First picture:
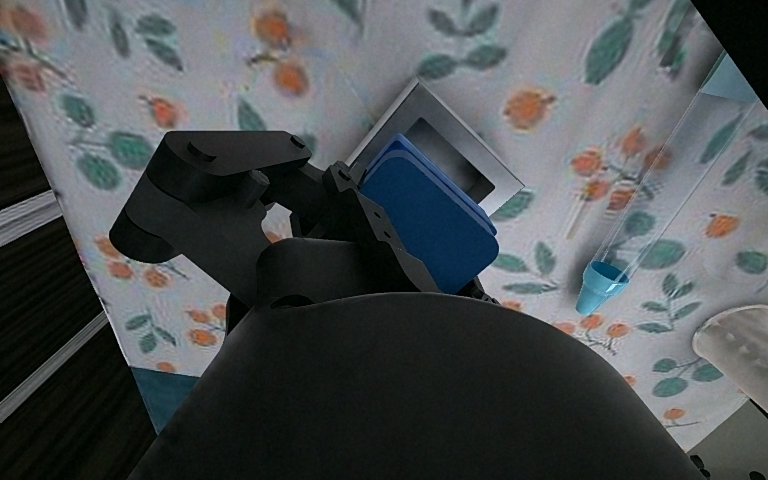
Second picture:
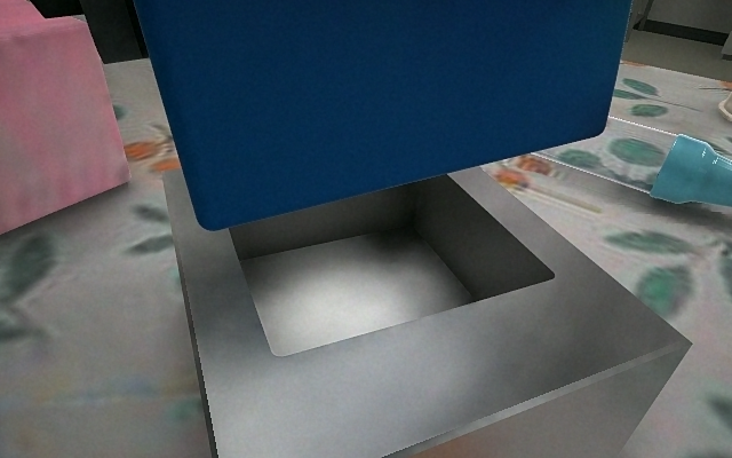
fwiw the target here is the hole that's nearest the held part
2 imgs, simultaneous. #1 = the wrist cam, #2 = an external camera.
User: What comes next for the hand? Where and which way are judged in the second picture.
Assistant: Tilt the held part's tail end 6° to the right and 2° toward the viewer, pivoting on its leading end. Shift the held part 5 mm to the right and 11 mm away from the viewer. Then slide it straight in.
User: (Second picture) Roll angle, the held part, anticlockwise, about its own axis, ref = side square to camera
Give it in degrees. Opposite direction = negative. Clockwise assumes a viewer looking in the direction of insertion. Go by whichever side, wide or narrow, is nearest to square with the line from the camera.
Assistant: 20
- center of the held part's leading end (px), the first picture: (403, 214)
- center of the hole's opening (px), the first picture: (422, 191)
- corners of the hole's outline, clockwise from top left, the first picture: (420, 115), (497, 187), (424, 252), (351, 194)
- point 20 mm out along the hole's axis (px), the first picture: (424, 204)
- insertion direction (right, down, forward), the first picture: [0.05, -0.51, 0.86]
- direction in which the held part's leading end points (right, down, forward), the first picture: [0.06, -0.41, 0.91]
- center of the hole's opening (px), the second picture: (368, 225)
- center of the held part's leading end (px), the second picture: (351, 113)
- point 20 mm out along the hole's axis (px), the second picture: (374, 154)
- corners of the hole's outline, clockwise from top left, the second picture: (212, 183), (422, 151), (559, 277), (272, 361)
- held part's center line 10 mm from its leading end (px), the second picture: (347, 60)
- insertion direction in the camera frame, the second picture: [-0.06, 0.81, 0.59]
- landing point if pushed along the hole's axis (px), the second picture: (345, 252)
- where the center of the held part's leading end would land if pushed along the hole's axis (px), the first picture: (403, 191)
